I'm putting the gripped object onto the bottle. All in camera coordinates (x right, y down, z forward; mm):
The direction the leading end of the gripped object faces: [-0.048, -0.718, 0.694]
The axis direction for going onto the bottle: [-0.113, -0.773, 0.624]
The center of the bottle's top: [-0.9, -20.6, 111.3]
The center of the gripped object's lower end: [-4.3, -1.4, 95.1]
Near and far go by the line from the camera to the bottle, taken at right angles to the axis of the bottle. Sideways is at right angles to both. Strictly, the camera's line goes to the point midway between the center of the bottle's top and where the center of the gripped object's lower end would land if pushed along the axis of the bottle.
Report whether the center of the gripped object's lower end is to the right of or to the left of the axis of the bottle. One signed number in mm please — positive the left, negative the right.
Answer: 6.2

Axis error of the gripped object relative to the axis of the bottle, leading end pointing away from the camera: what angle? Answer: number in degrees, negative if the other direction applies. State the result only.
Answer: 5

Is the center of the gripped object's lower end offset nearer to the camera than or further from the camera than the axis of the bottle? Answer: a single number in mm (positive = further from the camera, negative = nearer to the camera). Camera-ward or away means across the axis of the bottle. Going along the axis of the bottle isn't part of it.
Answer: -1.0

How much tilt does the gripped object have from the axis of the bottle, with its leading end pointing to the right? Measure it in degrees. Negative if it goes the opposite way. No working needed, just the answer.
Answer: 3
